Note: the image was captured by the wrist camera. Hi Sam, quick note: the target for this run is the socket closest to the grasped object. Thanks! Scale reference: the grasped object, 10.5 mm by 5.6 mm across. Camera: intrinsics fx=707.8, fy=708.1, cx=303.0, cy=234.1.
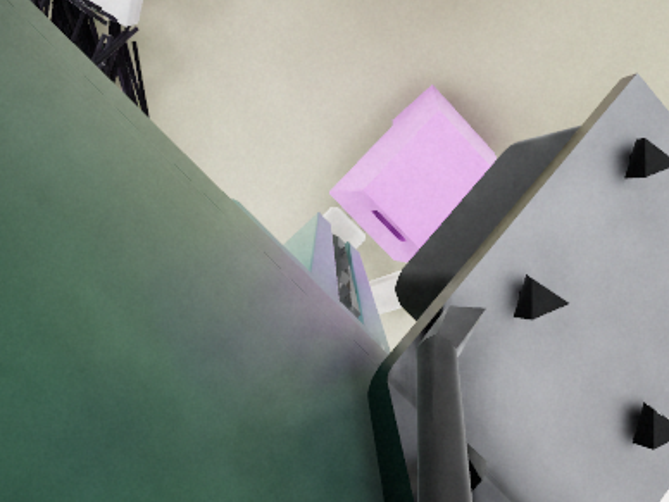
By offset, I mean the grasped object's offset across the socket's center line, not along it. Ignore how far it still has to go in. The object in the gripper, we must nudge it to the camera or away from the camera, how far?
Away from the camera, 10.1 mm.

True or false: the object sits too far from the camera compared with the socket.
False

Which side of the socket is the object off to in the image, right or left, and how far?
Left, 7.6 mm

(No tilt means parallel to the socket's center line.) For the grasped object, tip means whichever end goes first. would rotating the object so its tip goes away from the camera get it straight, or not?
yes

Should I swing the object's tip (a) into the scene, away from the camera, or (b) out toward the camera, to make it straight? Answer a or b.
a

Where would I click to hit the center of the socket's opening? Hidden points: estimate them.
[388, 226]

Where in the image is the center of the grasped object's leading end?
[350, 221]

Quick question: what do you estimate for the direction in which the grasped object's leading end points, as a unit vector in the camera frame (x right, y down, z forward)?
[0.69, -0.72, 0.05]

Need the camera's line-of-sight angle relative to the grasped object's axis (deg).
84

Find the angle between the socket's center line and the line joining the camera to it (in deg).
78

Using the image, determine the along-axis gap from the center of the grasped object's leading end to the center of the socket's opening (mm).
7.7

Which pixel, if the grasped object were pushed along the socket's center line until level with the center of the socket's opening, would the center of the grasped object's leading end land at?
[372, 197]
